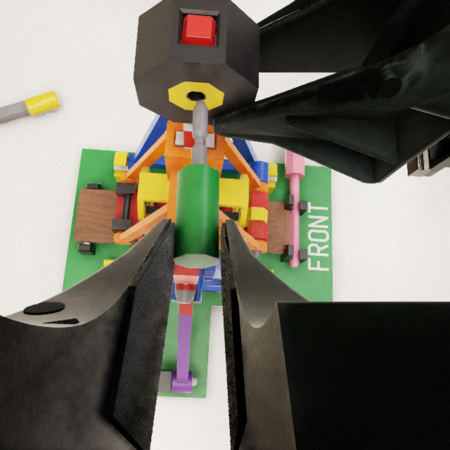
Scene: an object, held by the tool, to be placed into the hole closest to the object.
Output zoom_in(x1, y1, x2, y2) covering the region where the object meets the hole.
zoom_in(130, 70, 240, 180)
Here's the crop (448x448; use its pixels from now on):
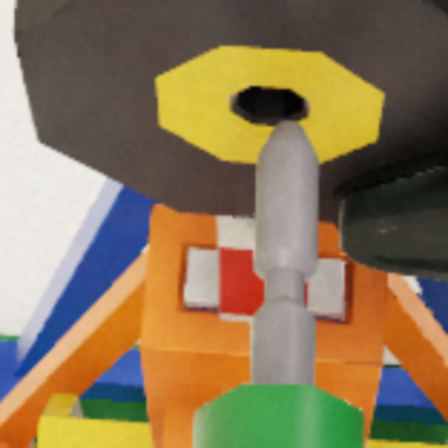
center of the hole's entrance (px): (270, 108)
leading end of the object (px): (289, 128)
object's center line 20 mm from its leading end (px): (284, 301)
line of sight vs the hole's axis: 60.4°
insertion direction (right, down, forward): [0.03, -0.97, 0.23]
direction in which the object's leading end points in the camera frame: [0.00, -0.92, 0.40]
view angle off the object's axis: 50.8°
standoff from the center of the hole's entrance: 3 mm
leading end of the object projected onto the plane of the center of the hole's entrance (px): (290, 98)
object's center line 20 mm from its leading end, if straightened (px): (281, 319)

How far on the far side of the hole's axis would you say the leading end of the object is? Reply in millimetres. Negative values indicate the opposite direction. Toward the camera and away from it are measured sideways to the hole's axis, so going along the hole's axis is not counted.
-2

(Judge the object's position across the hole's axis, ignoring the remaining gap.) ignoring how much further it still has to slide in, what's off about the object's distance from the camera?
it's too close

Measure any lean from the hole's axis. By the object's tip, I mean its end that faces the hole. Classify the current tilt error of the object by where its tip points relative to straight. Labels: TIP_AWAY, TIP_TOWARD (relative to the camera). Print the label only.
TIP_AWAY

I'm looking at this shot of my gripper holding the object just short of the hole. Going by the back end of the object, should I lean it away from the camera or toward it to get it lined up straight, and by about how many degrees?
Away from the camera, 10.2°

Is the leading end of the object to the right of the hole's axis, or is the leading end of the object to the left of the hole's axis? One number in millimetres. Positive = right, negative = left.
2
